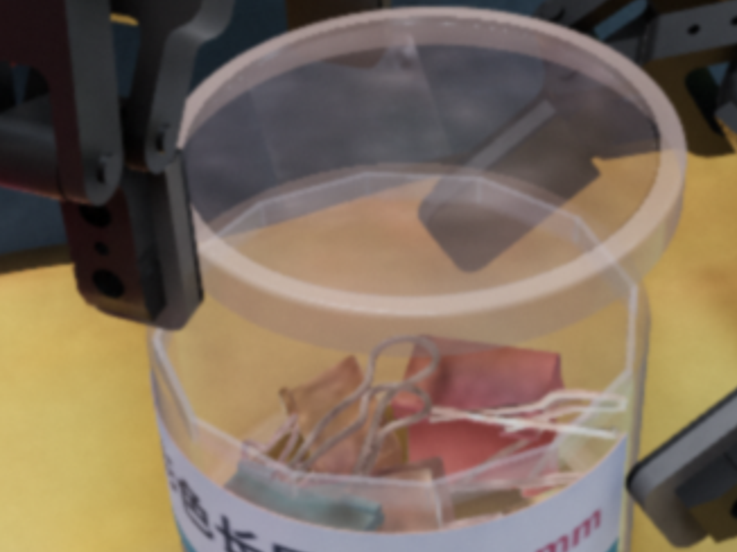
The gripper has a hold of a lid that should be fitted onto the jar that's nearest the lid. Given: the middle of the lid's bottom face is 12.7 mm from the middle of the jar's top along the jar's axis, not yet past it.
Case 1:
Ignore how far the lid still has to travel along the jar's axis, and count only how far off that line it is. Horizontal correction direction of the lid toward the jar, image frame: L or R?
L

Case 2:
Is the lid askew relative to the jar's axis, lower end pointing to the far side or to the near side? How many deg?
0.5 deg to the far side

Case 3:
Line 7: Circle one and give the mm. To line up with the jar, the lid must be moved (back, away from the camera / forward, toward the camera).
Forward, toward the camera, 23.4 mm

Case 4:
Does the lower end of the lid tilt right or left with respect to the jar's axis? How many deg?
0.2 deg left

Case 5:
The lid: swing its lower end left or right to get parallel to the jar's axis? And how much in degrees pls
0.2 deg right

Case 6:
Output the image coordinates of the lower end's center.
(418, 183)

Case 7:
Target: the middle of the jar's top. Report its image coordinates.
(394, 313)

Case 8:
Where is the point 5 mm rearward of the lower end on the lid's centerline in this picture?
(417, 162)

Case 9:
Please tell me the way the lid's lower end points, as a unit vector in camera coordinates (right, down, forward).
[0.09, 0.74, 0.67]

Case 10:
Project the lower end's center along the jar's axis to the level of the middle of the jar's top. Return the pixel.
(419, 235)
